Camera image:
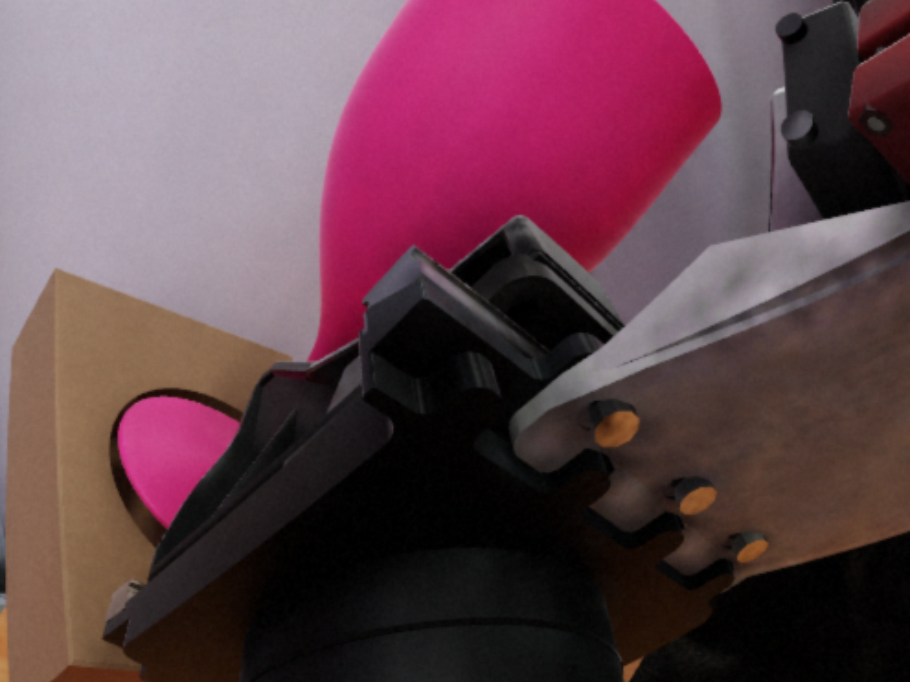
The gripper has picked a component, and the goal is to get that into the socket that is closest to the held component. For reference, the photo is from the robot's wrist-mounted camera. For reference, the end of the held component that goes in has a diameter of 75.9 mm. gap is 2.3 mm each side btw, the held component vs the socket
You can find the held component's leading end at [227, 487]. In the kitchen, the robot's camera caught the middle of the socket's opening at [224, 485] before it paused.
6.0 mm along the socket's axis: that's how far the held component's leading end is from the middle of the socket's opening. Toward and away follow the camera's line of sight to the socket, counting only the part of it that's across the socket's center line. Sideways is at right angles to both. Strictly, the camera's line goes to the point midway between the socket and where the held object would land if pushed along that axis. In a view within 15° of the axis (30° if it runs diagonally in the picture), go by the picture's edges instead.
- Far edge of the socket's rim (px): [272, 436]
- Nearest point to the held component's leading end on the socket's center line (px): [234, 474]
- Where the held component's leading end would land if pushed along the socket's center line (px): [217, 497]

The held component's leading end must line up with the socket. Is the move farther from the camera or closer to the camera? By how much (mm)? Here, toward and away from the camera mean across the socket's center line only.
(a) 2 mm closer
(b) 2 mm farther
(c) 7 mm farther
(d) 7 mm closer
c

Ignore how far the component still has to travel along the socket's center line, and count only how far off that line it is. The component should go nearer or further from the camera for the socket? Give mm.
Further, 7 mm.

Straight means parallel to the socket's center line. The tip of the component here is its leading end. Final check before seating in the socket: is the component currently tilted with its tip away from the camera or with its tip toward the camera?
It is tilted with its tip 9° toward the camera.

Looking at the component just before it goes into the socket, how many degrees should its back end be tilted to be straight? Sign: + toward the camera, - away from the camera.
+9°
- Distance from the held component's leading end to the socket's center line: 7 mm
